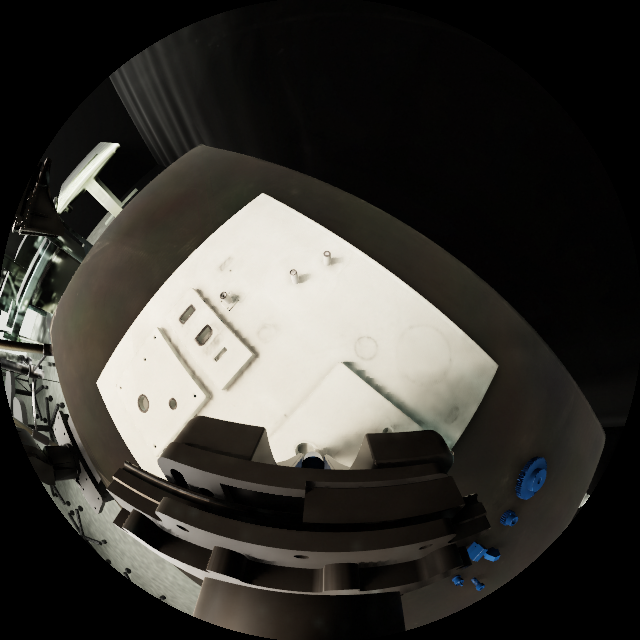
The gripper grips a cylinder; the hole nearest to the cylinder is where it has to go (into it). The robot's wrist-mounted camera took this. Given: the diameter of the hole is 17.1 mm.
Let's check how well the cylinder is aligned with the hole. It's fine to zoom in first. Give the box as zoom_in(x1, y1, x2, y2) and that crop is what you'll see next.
zoom_in(260, 410, 360, 510)
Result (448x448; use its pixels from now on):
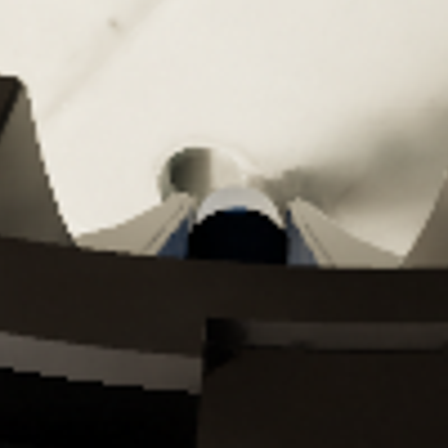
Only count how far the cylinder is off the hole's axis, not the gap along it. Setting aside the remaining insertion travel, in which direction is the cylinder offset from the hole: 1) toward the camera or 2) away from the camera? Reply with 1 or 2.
2
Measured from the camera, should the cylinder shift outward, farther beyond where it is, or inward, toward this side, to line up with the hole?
Inward
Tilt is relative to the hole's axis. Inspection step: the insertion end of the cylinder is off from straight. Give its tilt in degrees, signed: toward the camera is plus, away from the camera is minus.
-13°
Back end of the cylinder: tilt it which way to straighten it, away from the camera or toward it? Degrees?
Away from the camera, 13°
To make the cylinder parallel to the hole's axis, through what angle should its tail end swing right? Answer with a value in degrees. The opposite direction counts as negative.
0
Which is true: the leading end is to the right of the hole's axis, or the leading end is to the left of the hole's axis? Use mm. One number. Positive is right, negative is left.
8.5
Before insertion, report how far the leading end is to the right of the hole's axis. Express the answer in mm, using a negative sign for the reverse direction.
8.5
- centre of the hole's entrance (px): [202, 186]
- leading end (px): [237, 224]
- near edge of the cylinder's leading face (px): [248, 186]
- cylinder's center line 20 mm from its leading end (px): [237, 236]
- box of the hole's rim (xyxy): [158, 146, 246, 226]
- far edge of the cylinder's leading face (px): [226, 261]
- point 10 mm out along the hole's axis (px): [196, 201]
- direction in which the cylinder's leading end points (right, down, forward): [-0.03, 0.50, 0.87]
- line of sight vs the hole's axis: 18 degrees
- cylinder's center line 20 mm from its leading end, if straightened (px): [229, 259]
